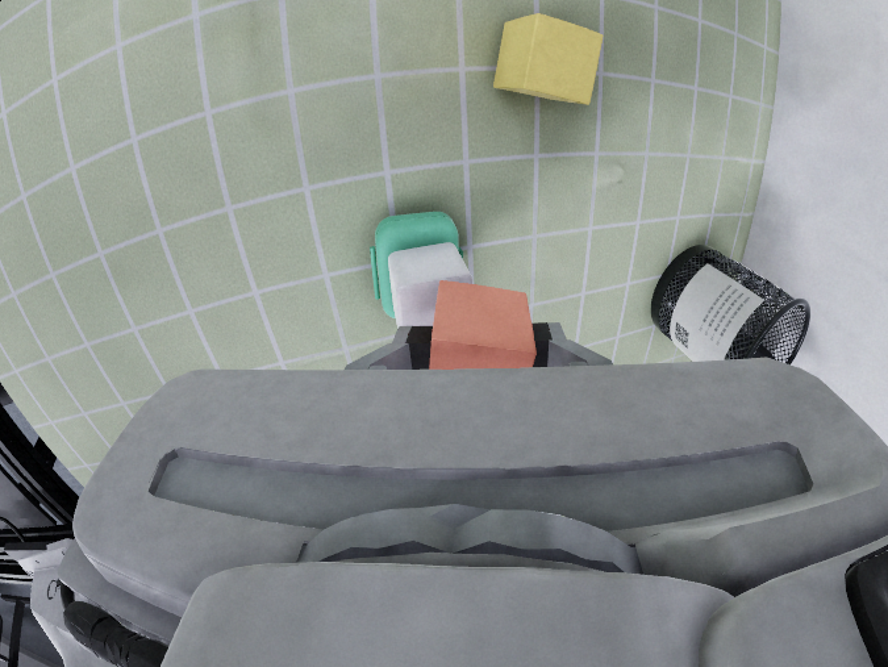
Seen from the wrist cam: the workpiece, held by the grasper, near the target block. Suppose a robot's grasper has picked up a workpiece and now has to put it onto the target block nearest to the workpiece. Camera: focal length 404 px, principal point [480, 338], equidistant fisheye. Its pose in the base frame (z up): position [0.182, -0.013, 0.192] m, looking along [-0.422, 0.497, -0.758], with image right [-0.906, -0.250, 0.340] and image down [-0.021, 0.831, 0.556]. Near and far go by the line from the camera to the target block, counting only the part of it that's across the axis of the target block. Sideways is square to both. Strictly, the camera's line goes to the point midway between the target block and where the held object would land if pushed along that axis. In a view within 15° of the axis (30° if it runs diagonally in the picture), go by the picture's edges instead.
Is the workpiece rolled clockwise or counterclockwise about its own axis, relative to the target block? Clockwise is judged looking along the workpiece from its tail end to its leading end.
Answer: clockwise
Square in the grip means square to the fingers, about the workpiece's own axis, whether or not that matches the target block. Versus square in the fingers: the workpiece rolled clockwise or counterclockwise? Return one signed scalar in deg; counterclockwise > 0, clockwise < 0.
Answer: -10.2
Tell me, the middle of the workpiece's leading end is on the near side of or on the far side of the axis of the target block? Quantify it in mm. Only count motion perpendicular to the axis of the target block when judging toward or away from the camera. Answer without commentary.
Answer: far side, 5.7 mm
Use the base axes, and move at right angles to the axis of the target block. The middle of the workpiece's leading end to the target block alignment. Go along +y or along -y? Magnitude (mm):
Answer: +y, 3.9 mm
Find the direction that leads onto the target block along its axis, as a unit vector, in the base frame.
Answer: [0.00, 0.00, -1.00]
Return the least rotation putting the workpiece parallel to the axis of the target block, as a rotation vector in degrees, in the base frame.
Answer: [11, -19, 0]
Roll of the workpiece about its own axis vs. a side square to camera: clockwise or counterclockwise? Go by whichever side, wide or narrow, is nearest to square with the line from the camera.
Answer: clockwise
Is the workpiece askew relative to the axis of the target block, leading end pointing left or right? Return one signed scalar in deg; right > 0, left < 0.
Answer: 21.4
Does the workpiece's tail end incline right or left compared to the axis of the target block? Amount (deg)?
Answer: left, 21.4°
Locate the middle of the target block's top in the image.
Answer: [436, 313]
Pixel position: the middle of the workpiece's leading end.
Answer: [477, 320]
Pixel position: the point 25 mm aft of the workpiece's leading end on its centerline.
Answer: [475, 363]
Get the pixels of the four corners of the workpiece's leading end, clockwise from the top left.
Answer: [439, 279], [527, 291], [510, 355], [433, 346]
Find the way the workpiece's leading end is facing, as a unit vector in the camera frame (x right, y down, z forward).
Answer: [0.02, -0.66, 0.75]
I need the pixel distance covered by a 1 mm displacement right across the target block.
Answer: 2.3
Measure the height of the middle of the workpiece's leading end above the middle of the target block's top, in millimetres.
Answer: 10.8 mm
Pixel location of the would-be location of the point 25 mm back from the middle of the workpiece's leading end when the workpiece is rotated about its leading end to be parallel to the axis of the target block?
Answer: [500, 355]
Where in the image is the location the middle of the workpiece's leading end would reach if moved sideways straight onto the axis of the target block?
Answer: [443, 327]
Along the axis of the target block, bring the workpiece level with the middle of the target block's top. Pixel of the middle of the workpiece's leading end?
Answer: [469, 307]
